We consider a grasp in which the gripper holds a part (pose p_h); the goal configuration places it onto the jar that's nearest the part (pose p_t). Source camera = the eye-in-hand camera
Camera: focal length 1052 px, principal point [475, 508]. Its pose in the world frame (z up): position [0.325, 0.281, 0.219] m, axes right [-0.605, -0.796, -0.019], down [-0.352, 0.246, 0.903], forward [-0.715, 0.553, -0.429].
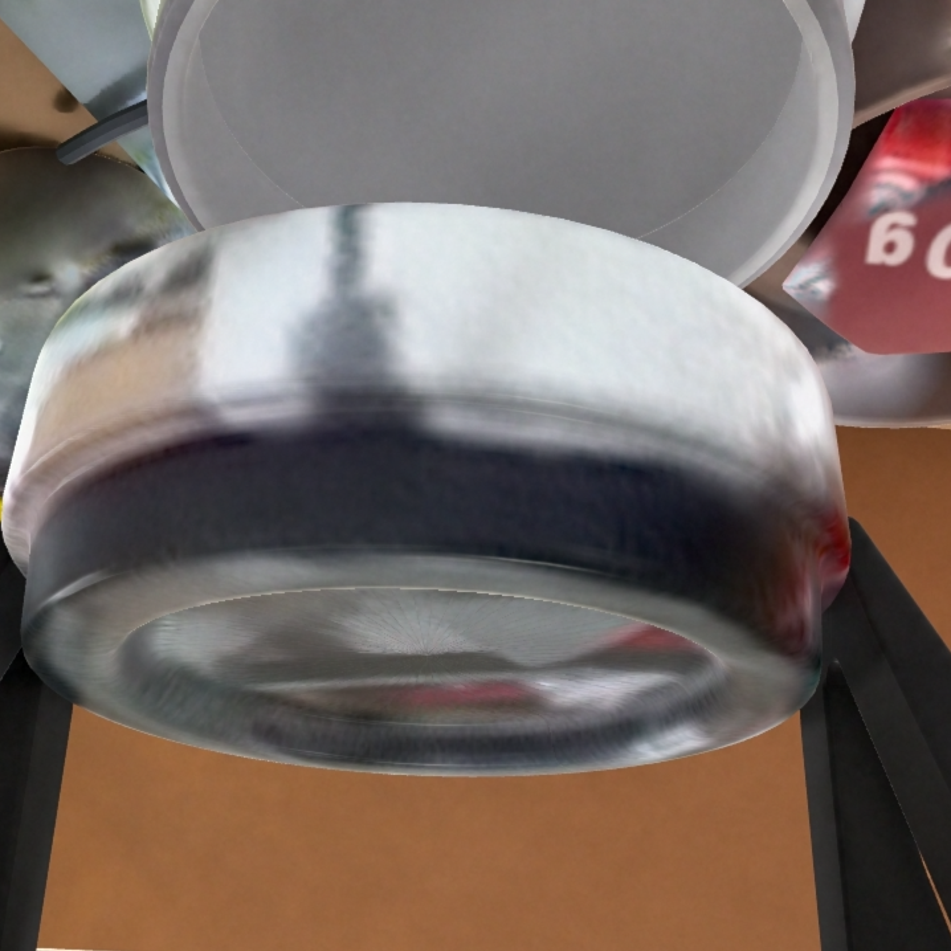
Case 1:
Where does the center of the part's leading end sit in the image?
[436, 459]
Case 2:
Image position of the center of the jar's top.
[497, 177]
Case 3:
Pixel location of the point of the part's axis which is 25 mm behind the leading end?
[426, 674]
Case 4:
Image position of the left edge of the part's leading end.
[58, 446]
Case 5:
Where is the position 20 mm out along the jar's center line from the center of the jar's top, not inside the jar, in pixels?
[495, 316]
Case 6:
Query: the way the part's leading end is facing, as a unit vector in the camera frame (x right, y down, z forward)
[0.03, -0.90, 0.43]
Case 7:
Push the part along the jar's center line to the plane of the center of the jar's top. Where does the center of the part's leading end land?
[445, 226]
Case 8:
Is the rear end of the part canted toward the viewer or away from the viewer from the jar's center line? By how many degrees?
0 degrees
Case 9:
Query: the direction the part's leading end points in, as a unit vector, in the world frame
[-0.01, 0.00, -1.00]
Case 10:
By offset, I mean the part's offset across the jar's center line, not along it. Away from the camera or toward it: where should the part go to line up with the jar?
Toward it
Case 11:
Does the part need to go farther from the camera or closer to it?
Closer to the camera, by 9.0 mm.
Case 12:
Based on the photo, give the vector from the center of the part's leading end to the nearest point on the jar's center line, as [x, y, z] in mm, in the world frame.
[3.2, -10.4, 0.0]
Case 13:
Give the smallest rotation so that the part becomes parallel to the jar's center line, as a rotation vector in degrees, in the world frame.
[0, 0, 0]
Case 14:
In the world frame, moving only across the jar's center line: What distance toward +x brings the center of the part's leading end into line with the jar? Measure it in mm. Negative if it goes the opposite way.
3.2
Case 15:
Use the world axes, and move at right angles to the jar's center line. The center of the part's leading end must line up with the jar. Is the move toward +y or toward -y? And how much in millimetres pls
-y, 10.4 mm
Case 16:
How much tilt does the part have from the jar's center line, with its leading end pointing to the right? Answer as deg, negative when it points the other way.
0
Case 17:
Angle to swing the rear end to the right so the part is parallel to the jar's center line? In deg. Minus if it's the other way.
0
